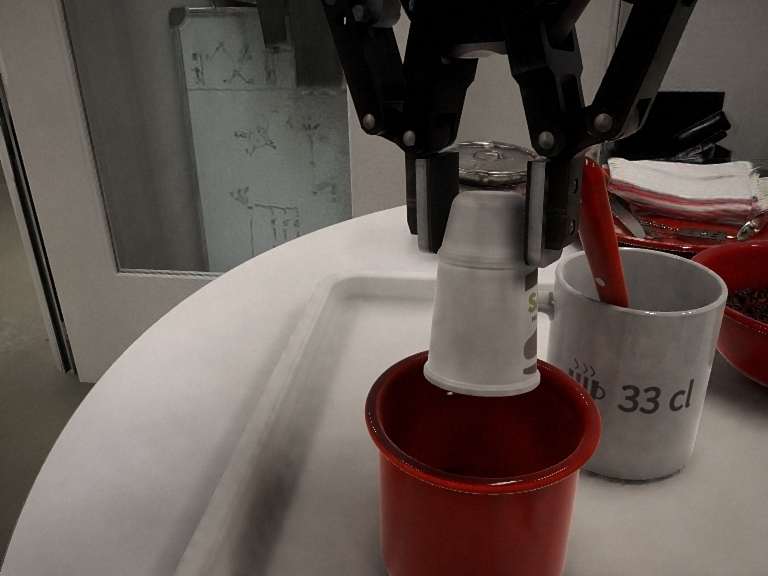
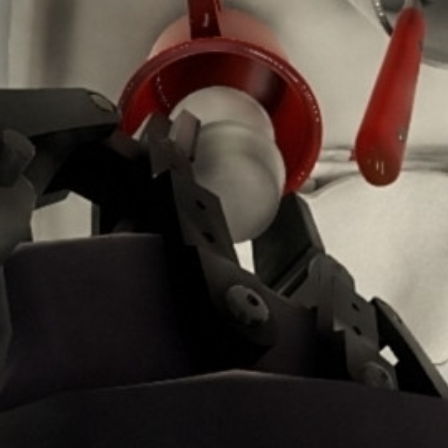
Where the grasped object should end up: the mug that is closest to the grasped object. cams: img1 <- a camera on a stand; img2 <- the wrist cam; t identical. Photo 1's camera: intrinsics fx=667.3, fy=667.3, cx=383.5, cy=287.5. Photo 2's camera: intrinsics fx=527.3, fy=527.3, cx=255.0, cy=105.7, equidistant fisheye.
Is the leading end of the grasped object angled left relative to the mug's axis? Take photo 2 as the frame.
Yes
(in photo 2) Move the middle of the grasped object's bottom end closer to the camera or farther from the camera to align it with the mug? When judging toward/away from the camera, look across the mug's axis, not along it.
Farther
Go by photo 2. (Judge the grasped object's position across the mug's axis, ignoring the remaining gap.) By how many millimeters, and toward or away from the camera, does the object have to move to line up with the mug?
5 mm away from the camera.
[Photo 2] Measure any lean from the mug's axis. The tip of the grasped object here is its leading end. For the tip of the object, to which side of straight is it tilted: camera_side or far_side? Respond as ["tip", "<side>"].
["tip", "far_side"]
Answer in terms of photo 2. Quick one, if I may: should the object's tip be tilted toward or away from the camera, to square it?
Toward
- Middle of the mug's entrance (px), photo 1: (481, 405)
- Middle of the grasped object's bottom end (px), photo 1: (481, 376)
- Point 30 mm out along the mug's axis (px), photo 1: (485, 339)
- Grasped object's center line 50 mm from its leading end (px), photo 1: (488, 251)
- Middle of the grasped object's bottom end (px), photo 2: (218, 141)
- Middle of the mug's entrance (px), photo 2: (218, 141)
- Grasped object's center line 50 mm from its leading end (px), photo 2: (226, 179)
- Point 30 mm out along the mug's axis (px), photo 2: (217, 177)
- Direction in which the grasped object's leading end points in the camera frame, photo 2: [-0.11, -0.18, 0.98]
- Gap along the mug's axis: 10 mm
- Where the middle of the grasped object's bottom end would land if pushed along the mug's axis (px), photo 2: (219, 130)
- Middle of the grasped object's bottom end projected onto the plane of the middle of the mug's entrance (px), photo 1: (479, 397)
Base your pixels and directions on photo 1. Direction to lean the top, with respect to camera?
Toward the camera.
